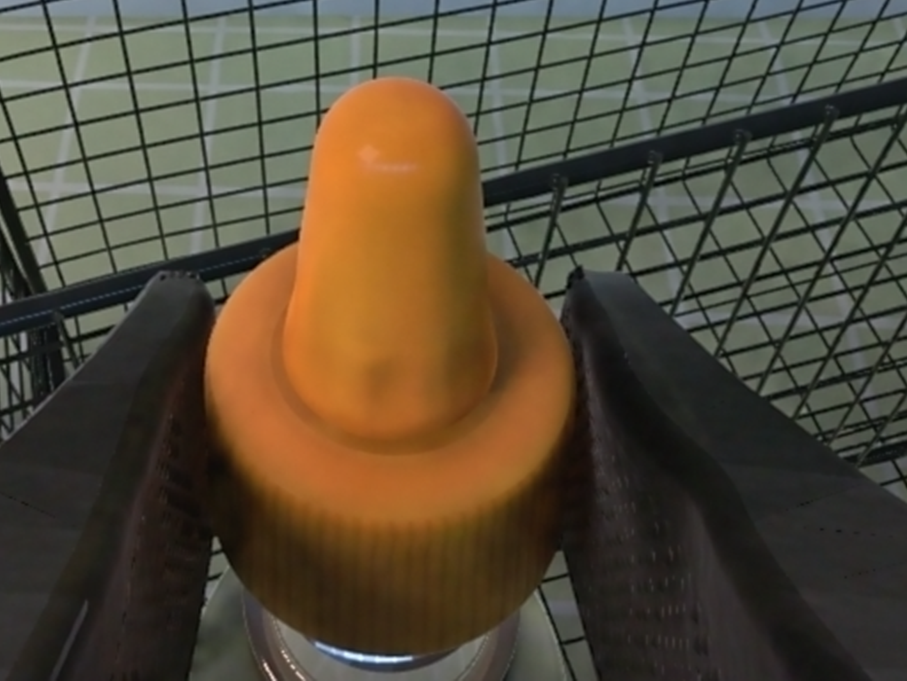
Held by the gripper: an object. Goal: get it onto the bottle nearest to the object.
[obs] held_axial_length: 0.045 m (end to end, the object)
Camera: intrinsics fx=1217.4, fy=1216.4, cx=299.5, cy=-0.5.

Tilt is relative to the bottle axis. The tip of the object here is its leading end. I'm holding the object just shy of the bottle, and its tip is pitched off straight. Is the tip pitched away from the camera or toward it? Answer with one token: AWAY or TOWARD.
TOWARD

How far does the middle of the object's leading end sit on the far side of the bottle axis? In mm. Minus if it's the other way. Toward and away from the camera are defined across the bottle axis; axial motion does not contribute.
-2.7
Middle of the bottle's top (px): [381, 579]
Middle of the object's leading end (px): [385, 483]
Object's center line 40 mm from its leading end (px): [395, 151]
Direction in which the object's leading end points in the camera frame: [0.02, 0.82, 0.58]
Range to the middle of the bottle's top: 15.4 cm

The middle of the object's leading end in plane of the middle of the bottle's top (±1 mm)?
No
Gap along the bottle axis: 37.7 mm
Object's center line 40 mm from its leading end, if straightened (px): [397, 259]
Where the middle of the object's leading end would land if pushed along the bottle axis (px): [378, 605]
